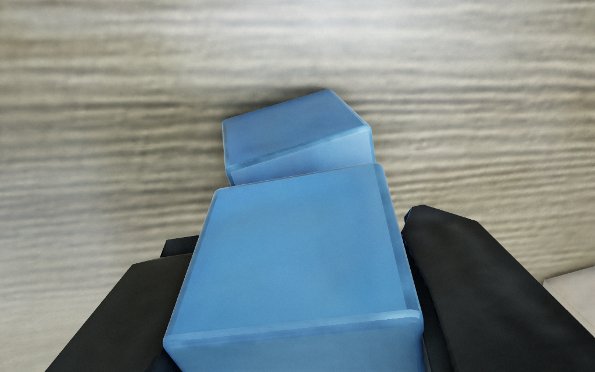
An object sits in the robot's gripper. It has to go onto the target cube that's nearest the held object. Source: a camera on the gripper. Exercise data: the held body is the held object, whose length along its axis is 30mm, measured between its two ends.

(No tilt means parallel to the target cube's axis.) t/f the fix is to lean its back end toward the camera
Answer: true

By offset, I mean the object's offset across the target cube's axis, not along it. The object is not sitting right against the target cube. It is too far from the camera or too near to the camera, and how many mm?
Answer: Too near to the camera, by 1.4 mm.

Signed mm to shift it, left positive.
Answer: -2.6 mm

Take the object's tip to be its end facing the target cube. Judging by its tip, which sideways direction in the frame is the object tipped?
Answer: Right
